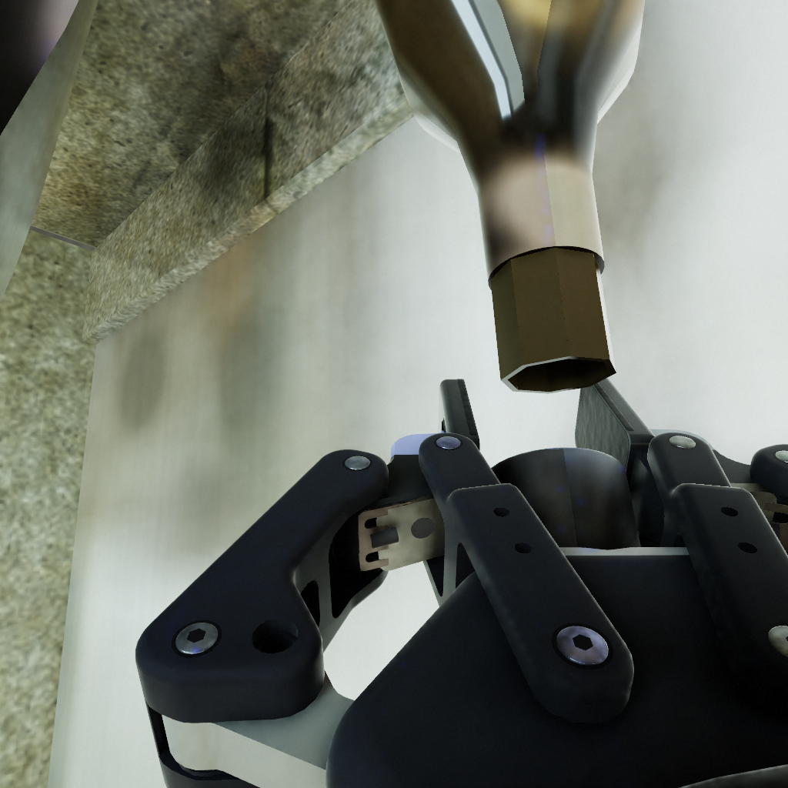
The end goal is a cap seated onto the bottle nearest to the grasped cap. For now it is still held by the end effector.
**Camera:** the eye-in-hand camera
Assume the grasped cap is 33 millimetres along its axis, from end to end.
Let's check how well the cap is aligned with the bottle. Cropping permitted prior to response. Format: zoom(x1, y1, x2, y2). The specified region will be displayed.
zoom(400, 310, 700, 610)
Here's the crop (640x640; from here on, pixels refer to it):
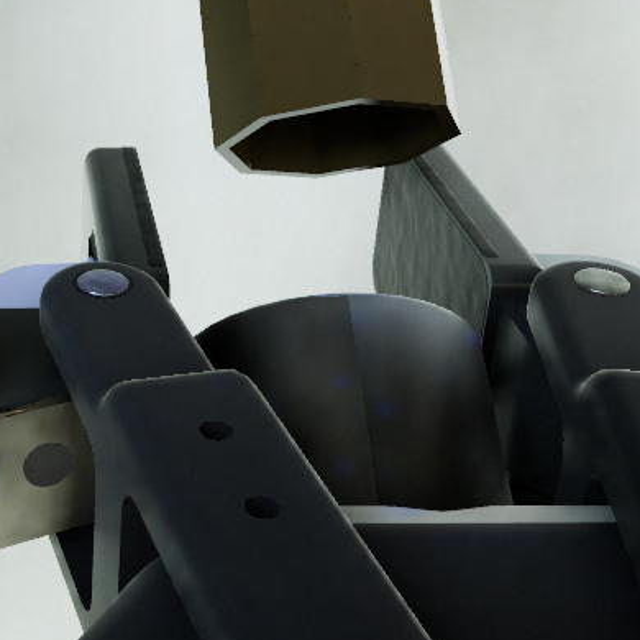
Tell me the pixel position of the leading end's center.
[322, 350]
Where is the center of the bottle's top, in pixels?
[337, 142]
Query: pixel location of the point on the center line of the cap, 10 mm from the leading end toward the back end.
[335, 443]
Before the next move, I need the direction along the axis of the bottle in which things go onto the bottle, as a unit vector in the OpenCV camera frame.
[-0.04, -0.95, 0.30]
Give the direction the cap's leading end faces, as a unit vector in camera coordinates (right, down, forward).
[0.01, -0.86, 0.51]
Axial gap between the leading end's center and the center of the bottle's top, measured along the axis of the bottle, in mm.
21.2 mm
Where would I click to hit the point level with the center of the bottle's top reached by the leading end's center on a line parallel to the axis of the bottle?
[299, 157]
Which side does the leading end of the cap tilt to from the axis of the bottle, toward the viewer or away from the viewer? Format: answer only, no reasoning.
Away
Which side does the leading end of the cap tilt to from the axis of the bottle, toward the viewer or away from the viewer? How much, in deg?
13° away
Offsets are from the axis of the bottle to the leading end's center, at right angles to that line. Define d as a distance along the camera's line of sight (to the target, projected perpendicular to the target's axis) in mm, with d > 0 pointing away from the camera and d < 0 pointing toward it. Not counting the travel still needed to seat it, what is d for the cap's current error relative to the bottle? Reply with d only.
3.8
